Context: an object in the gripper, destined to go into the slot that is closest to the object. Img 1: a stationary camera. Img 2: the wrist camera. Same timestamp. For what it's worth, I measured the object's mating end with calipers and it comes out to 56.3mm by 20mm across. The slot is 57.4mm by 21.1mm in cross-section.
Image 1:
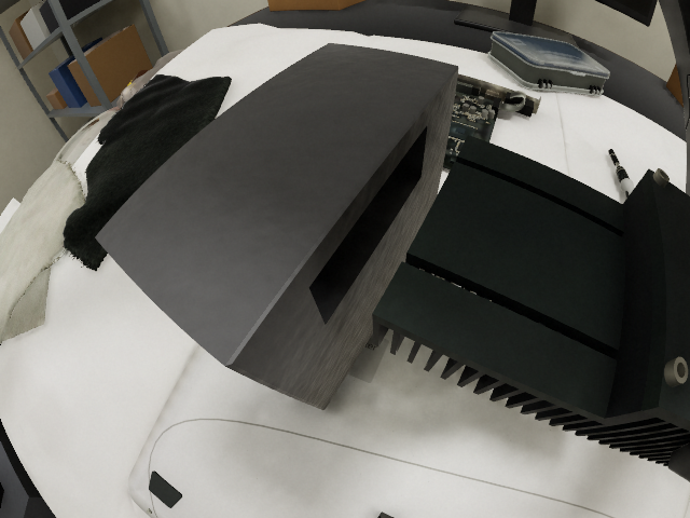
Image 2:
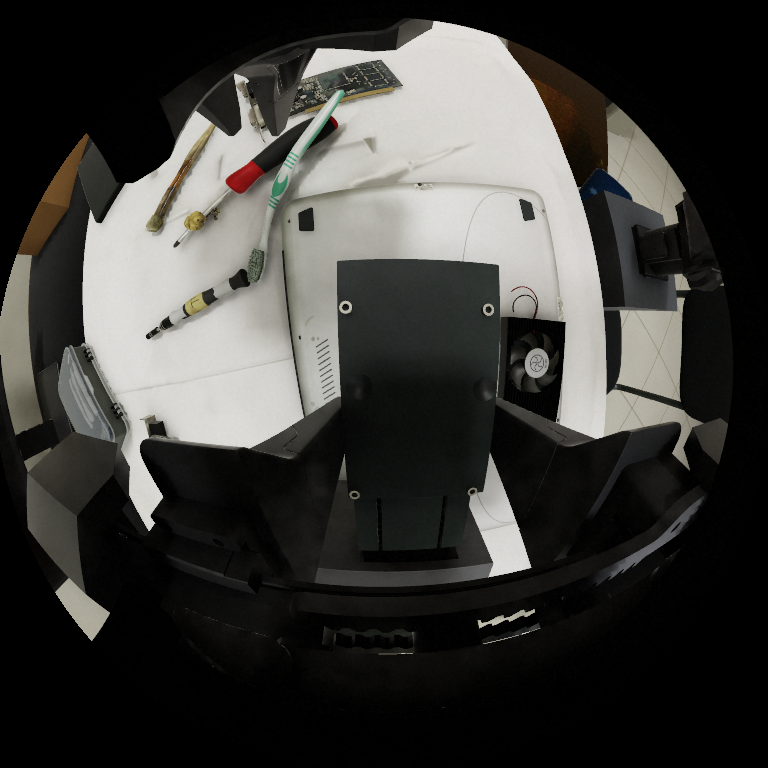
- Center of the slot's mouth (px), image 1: (381, 215)
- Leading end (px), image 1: (428, 229)
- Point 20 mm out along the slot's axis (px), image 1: (455, 247)
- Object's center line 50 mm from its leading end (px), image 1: (606, 311)
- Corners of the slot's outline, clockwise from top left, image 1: (427, 124), (421, 177), (325, 325), (309, 287)
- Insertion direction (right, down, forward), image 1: [-0.85, -0.41, 0.33]
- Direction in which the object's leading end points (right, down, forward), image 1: [-0.86, -0.39, 0.34]
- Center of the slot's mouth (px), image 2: (408, 549)
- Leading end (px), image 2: (409, 537)
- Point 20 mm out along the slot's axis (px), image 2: (410, 526)
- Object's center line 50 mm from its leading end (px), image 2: (412, 464)
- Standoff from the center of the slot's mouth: 12.4 mm
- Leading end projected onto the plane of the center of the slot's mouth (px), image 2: (408, 551)
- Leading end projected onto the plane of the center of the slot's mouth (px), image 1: (382, 210)

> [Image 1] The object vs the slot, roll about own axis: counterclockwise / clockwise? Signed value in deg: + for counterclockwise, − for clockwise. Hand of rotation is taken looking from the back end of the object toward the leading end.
0

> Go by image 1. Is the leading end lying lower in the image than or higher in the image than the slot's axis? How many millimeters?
Higher, 1.3 mm

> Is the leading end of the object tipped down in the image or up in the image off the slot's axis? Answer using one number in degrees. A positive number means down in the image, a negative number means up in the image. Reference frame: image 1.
1

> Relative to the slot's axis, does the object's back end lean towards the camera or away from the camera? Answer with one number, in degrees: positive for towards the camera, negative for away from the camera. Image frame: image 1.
0

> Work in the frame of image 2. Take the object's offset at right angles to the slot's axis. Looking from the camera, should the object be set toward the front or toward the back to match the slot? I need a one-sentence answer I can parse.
It should be set toward the back.

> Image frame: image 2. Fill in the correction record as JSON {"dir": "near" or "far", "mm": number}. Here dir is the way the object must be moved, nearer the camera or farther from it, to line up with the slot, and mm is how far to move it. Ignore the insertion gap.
{"dir": "far", "mm": 1.7}
